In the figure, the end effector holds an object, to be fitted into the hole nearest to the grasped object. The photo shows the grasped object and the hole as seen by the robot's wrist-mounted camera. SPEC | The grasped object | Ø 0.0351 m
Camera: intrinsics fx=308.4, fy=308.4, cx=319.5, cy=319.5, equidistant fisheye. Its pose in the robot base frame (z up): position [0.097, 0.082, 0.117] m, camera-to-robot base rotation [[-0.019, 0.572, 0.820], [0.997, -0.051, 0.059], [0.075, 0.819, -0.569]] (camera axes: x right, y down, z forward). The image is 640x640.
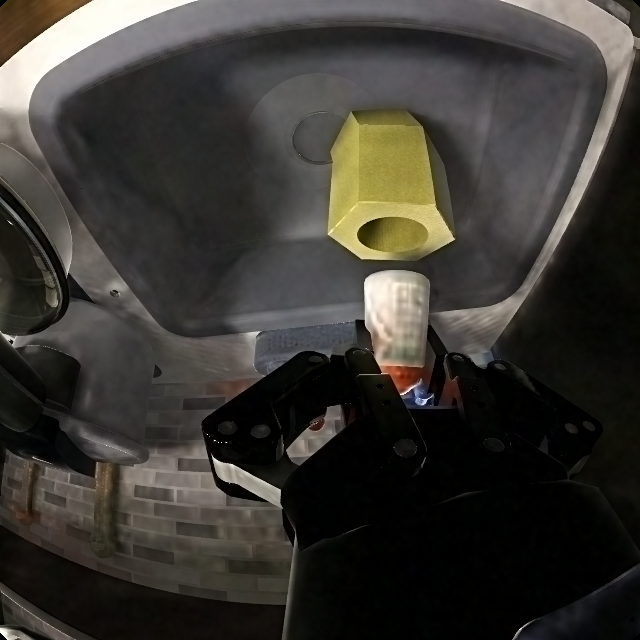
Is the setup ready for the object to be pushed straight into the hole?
No. Tilt the object's rear end 4° closer to the camera, pivoting on its leading end. Shift the object 1.8 mm left and 15.1 mm closer to the camera. Then push it straight in.
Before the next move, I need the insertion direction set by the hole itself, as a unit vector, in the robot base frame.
[-0.36, 0.13, -0.92]
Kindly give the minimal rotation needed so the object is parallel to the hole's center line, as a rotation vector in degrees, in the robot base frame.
[0, -4, 0]
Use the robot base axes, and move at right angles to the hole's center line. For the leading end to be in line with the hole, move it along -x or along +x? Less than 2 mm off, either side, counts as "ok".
-x
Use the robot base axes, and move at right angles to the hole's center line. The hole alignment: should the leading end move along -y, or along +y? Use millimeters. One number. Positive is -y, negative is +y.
5.8
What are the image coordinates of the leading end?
[397, 279]
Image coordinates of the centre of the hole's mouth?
[392, 236]
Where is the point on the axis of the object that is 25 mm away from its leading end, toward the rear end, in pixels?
[396, 325]
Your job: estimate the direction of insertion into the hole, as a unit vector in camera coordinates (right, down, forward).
[0.07, -0.97, 0.24]
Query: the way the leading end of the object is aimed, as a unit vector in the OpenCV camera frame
[0.07, -0.98, 0.17]
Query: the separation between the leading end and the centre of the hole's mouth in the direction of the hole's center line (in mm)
17.9
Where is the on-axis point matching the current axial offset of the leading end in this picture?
[393, 268]
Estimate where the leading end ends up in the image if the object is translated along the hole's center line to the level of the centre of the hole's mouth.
[396, 249]
